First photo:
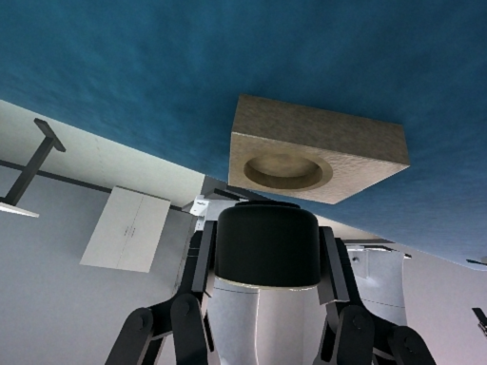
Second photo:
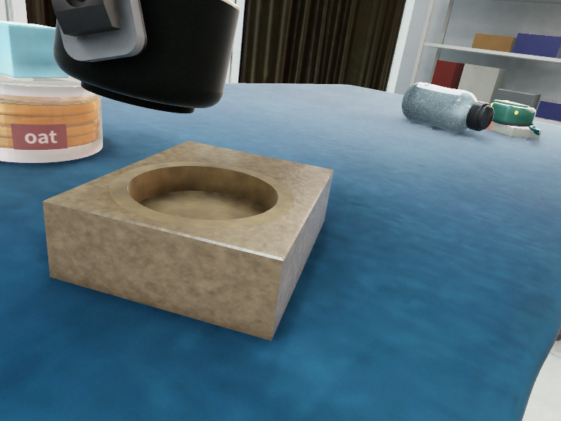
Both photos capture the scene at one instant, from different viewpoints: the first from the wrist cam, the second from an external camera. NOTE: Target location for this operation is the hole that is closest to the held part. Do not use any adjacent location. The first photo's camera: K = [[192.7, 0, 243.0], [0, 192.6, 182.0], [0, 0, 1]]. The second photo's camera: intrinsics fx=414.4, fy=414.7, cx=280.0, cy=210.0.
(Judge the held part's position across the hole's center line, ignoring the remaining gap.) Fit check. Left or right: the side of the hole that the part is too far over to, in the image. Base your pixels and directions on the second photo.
Left
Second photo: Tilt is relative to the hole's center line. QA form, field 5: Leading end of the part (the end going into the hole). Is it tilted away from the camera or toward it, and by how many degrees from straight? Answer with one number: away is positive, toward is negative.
-3°
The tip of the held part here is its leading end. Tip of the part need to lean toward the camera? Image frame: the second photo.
No
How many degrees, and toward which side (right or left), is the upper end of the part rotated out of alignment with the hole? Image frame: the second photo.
9° to the right
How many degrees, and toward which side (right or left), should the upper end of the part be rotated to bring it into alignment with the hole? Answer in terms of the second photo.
9° to the left
